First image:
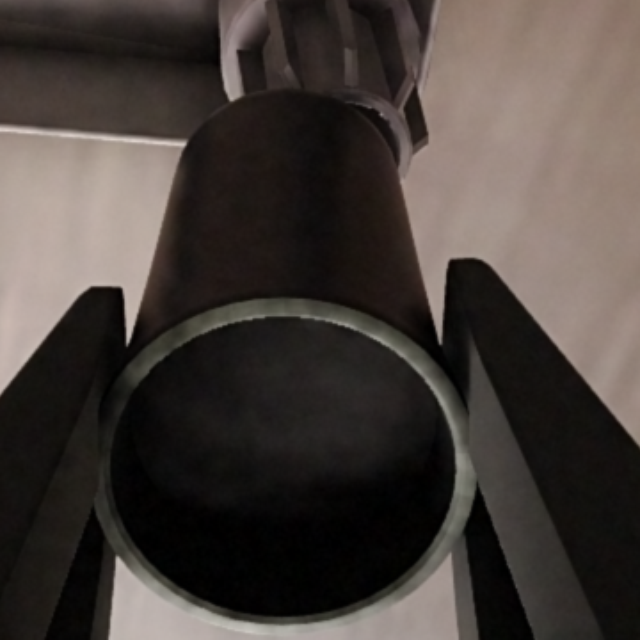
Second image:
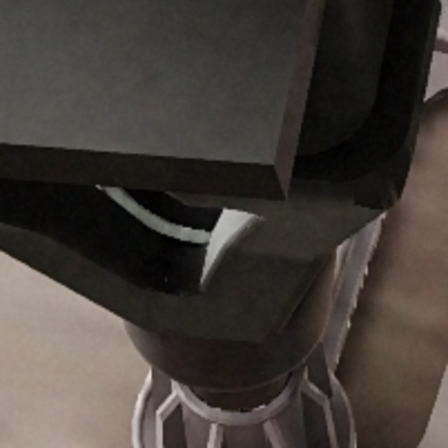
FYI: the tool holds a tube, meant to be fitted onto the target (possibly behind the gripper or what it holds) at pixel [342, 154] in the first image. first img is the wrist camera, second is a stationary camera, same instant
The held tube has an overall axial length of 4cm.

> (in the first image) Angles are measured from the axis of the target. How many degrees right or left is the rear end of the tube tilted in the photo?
4° left.
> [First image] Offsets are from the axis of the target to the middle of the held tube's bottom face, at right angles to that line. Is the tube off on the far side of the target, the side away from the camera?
Yes
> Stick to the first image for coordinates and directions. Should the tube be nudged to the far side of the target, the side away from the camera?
No
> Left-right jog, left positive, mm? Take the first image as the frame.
-6 mm
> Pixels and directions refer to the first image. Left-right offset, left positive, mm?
6 mm
